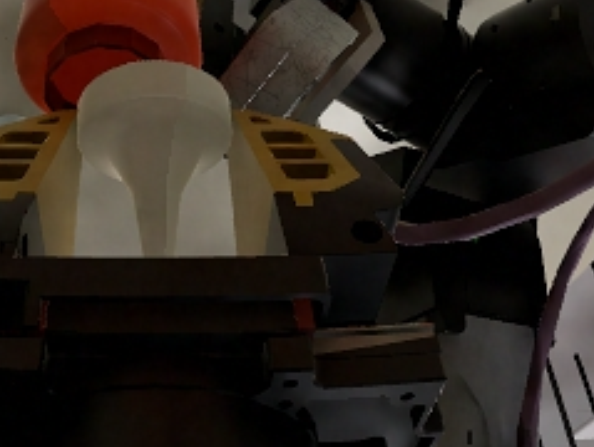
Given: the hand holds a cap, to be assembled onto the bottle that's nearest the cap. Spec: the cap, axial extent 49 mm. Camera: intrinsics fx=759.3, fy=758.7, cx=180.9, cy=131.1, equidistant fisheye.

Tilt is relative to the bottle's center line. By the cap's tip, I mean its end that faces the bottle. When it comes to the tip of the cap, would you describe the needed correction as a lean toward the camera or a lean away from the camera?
Away
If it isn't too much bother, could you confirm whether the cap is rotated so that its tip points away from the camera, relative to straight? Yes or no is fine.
No
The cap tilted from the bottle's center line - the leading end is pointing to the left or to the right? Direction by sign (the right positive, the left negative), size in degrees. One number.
-1
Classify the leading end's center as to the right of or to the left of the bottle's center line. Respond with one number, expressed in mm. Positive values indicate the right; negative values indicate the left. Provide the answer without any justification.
12.9
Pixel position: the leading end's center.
(153, 107)
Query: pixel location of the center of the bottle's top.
(106, 94)
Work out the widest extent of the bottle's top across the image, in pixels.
125 px
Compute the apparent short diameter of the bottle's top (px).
94 px
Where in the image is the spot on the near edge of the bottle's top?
(105, 43)
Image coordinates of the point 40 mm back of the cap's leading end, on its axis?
(158, 241)
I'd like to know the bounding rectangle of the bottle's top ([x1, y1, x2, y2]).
[43, 44, 168, 138]
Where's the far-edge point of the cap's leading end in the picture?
(150, 149)
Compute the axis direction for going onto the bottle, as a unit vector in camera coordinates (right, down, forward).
[-0.04, -0.69, 0.72]
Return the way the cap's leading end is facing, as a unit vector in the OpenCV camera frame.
[-0.05, -0.82, 0.58]
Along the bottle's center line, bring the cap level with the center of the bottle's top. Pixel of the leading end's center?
(153, 93)
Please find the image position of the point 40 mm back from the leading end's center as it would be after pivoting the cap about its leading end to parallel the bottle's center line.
(155, 223)
